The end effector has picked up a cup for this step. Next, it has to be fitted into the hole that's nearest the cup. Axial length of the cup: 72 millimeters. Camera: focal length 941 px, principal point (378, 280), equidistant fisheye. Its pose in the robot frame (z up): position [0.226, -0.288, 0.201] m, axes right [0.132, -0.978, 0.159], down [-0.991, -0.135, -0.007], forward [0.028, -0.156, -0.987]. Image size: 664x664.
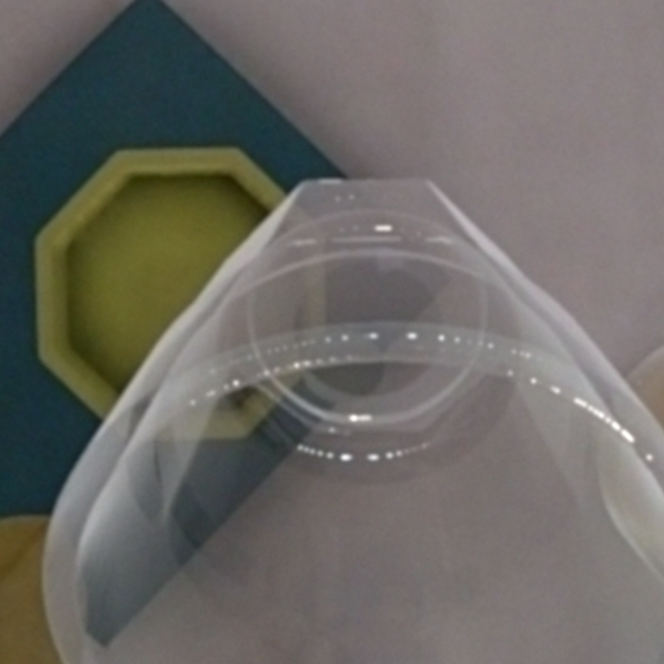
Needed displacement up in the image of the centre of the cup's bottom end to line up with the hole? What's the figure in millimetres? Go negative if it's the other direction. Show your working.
Leading end at (367, 312), hole at (179, 294)
Gap along the axis ≈ 28.5 mm
Pushed straight in, it lands at (344, 307)
Its miss has a component of 13.6 px down in the image
Scale that way ≈ 5.35 px/mm
Offset = 13.6 / 5.35 = 2.5 mm
So: 2.5
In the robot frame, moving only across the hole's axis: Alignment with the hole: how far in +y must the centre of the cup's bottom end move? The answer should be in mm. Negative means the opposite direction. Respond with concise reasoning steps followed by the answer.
Move right ≈ -31.0 mm, along [0.13, -0.99, 0.00]
Move down in the image ≈ -2.5 mm, along [-0.99, -0.13, 0.00]
y: -31.0 × -0.99 + -2.5 × -0.13 = 31.0 mm
So: 31.0
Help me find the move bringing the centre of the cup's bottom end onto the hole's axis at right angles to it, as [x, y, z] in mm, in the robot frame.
[-1.6, 31.1, 0.0]
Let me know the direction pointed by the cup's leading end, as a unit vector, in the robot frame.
[0.41, -0.06, -0.91]
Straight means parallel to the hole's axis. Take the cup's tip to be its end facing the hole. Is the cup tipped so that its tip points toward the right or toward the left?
Its tip points toward the right.
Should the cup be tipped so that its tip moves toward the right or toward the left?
Its tip should move toward the left.
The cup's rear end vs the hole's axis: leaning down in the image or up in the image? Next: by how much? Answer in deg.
down, 23 deg
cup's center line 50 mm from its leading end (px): (375, 499)
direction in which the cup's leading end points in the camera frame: [-0.03, -0.39, 0.92]
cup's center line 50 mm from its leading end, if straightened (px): (436, 324)
